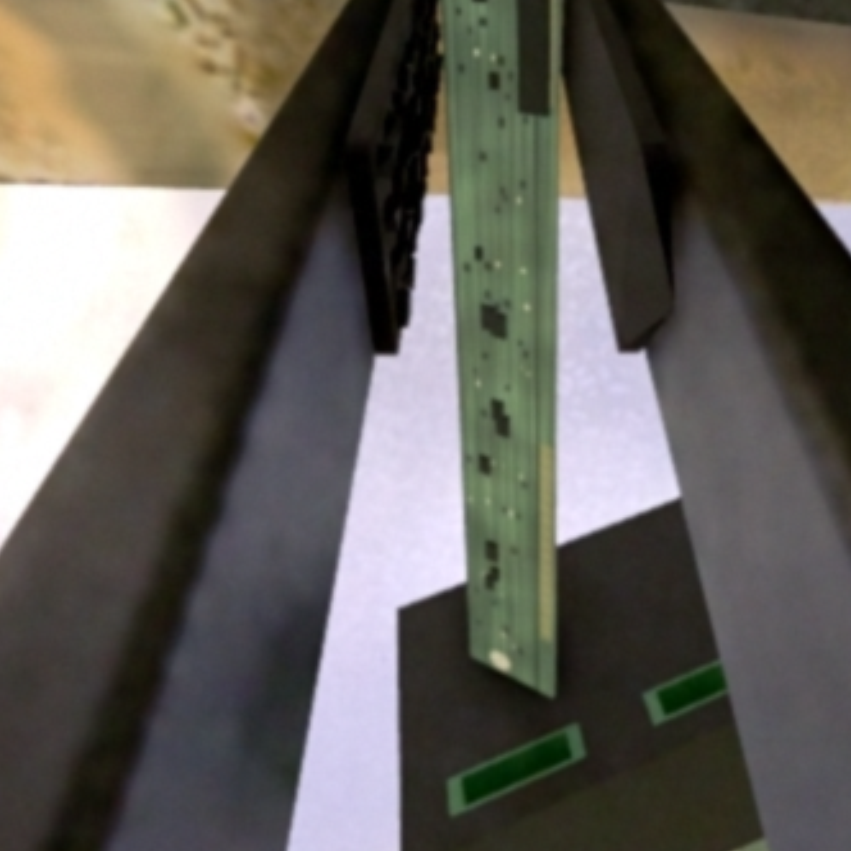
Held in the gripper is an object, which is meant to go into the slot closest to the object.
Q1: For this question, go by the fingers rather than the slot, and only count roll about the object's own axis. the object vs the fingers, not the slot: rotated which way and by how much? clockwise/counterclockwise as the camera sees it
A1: clockwise, 20°
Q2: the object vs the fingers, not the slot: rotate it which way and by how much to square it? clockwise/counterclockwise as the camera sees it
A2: counterclockwise, 20°
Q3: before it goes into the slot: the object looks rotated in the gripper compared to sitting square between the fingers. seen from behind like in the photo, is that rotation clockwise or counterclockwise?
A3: clockwise
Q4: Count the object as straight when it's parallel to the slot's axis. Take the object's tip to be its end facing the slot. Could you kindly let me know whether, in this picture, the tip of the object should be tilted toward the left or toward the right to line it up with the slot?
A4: The tip should be tilted toward the right.
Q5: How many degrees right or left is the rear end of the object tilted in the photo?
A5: 8° right.
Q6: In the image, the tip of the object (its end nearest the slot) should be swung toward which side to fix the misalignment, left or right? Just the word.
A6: right
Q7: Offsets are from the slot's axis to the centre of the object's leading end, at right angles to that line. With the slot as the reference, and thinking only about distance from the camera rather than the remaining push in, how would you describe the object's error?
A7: Further from the camera than the target
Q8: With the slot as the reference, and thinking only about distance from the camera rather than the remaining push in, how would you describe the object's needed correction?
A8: Closer to the camera
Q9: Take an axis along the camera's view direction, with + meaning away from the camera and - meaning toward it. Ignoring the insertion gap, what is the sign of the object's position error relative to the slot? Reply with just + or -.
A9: +
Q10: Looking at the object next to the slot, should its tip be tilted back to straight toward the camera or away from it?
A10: Its tip should be tilted back toward the camera.
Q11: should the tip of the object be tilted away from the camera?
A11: no
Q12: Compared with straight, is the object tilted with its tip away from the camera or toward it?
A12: It's tilted with its tip away from the camera.
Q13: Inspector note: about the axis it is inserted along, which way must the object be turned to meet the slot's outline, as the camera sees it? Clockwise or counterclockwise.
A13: counterclockwise
